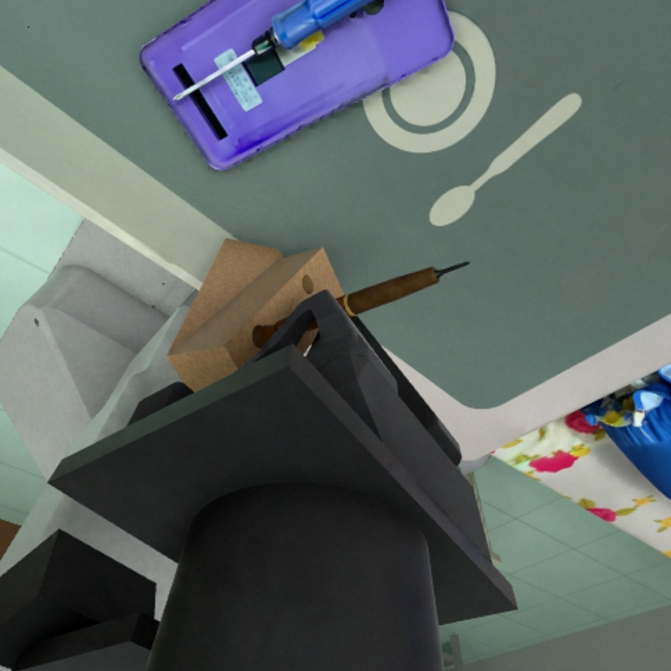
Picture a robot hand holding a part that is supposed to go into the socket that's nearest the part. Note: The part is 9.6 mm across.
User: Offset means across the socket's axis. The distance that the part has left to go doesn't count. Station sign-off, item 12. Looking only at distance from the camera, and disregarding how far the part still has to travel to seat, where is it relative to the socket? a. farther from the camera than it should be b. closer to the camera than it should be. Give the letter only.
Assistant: a
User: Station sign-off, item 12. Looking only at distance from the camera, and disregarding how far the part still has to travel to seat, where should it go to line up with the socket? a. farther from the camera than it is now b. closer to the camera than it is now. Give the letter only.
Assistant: b
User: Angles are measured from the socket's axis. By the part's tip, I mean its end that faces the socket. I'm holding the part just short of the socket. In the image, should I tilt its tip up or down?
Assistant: Up
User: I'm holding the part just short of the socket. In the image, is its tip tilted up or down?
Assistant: Down
